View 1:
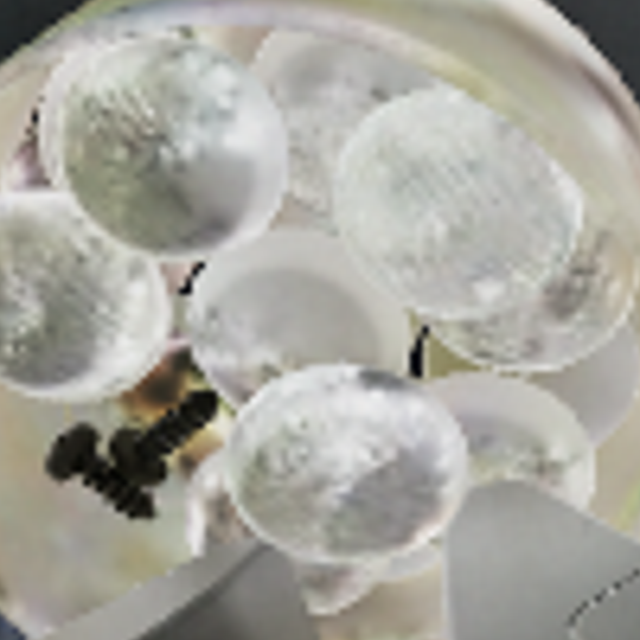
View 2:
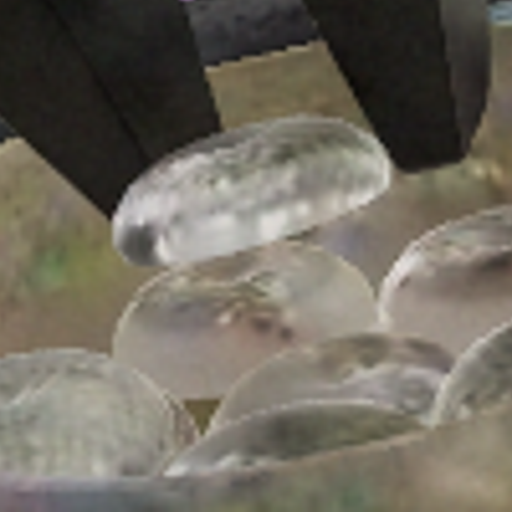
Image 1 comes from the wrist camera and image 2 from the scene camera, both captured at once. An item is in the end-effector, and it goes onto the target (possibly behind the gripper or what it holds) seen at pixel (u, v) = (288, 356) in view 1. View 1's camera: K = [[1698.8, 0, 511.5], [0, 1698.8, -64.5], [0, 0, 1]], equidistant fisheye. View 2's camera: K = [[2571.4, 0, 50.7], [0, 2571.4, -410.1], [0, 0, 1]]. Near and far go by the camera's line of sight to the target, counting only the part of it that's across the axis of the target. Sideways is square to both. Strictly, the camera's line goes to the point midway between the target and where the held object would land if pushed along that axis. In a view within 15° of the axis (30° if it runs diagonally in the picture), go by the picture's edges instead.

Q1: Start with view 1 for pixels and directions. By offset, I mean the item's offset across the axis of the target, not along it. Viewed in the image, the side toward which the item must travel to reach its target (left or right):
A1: Left
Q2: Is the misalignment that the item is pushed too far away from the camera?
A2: Yes
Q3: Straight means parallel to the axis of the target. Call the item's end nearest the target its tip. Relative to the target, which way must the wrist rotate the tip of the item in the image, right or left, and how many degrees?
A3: Right, 11 degrees
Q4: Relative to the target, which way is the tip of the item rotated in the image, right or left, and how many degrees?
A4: Left, 11 degrees
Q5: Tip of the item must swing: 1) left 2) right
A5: 2
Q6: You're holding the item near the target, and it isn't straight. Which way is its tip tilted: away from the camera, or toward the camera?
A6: toward
